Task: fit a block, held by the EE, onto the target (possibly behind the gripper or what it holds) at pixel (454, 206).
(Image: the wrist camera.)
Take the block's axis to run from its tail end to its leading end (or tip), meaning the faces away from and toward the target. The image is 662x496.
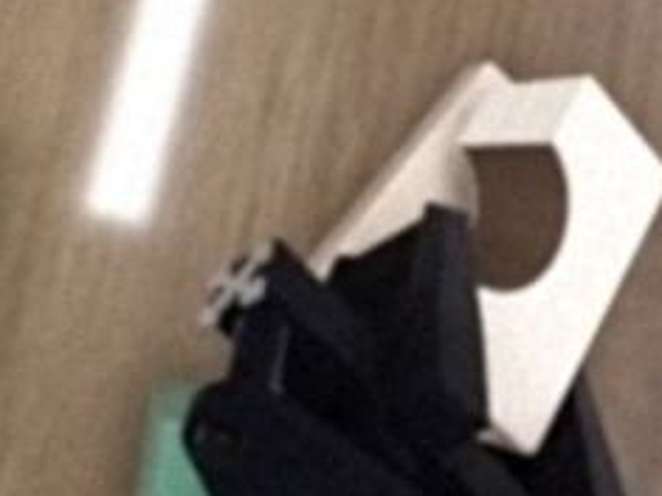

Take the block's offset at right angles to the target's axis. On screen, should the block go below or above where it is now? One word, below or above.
above
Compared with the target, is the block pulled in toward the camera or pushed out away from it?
Pulled in
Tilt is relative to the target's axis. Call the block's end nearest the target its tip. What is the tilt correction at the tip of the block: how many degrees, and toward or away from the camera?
18° away from the camera
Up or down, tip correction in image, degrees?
Up 6°
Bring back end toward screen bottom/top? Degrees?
Toward screen bottom, 6°
